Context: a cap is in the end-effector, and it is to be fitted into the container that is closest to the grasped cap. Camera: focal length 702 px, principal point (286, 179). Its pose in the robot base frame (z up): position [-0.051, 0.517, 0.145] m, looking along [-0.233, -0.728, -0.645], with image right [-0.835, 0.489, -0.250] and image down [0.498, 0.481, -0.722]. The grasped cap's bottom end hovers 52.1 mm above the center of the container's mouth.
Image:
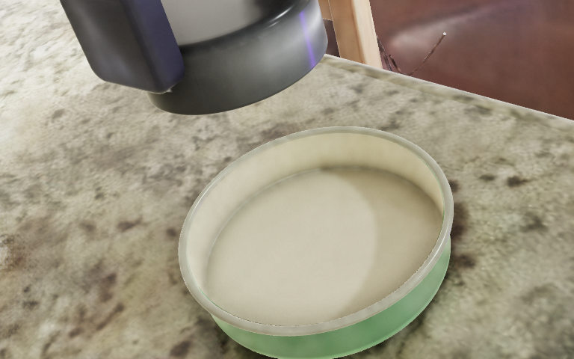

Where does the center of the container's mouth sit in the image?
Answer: (310, 214)
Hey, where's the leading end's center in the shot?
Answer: (236, 64)
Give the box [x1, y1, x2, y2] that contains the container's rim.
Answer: [184, 129, 444, 324]
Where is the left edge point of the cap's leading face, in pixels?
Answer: (147, 94)
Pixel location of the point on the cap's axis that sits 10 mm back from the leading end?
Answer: (222, 22)
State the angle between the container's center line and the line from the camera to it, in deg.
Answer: 46 degrees
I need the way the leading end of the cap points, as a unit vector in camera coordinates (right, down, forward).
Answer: [0.26, 0.78, 0.56]
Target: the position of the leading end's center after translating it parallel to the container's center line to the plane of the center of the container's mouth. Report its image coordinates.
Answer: (295, 229)
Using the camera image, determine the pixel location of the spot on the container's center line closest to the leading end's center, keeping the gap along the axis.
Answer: (255, 49)
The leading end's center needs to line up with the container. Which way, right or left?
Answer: right
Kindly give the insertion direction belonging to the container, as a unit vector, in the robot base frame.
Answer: [0.00, 0.00, -1.00]
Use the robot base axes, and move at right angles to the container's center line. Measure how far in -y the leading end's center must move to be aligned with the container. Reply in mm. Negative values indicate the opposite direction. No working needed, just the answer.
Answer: 1.9
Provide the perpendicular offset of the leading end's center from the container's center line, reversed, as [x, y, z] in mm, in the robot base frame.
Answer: [-5.7, -1.9, 0.0]
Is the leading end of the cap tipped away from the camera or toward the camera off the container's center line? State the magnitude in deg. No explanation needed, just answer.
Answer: toward, 6 degrees
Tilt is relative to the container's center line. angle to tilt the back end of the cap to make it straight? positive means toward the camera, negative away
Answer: +6°
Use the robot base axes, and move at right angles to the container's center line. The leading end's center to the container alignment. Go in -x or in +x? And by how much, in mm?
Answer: -x, 5.7 mm
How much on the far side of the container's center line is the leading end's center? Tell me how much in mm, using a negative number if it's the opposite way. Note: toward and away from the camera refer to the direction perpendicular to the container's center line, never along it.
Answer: -3.5
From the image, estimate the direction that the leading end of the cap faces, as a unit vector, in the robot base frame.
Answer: [0.04, 0.10, -0.99]
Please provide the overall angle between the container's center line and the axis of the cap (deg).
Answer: 6 degrees
